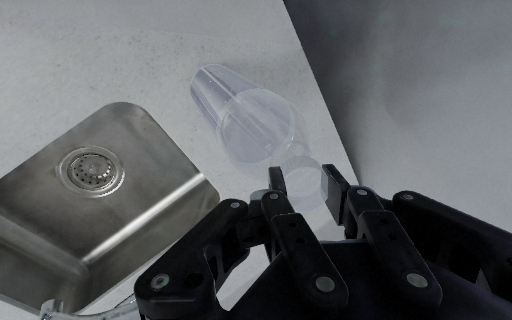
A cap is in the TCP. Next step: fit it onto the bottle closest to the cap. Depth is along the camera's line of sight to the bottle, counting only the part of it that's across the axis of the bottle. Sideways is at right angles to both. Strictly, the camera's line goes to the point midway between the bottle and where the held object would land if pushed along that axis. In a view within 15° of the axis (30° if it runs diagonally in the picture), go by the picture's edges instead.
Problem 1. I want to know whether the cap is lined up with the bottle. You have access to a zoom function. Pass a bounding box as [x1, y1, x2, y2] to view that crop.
[240, 100, 340, 200]
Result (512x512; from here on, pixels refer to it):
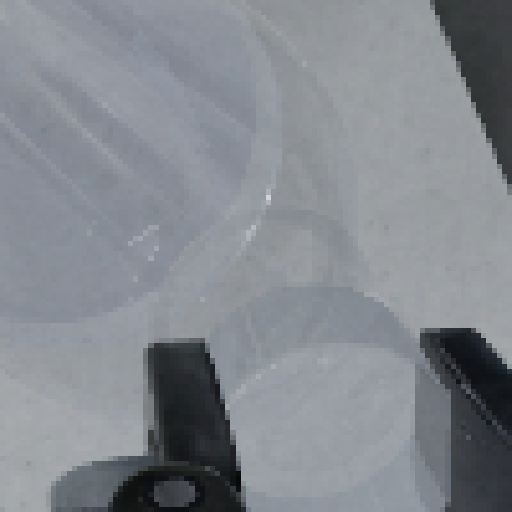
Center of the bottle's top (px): (266, 324)
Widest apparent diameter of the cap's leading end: 240 px
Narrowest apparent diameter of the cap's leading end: 211 px
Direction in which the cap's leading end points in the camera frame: [-0.02, -0.38, 0.93]
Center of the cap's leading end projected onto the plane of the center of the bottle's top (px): (246, 335)
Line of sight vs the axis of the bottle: 38.2 deg
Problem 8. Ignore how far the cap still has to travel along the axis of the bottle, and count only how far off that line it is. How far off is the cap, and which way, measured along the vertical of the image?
3 mm toward the bottom
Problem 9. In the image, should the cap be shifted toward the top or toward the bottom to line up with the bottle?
Toward the top
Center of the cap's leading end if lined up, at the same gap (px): (327, 382)
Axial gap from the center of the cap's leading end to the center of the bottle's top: 17 mm
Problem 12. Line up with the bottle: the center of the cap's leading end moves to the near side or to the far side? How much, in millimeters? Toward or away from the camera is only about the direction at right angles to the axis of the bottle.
Far side, 1 mm
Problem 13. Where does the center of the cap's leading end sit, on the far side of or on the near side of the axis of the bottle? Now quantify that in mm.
Near side, 1 mm
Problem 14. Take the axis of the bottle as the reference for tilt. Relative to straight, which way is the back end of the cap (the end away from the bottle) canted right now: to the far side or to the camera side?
Camera side
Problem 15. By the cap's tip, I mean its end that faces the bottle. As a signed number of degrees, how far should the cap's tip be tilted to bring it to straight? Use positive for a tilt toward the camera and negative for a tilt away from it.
+15.8°
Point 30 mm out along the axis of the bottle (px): (382, 434)
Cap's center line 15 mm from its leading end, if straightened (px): (368, 455)
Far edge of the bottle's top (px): (332, 389)
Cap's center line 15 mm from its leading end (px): (329, 451)
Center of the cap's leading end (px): (306, 394)
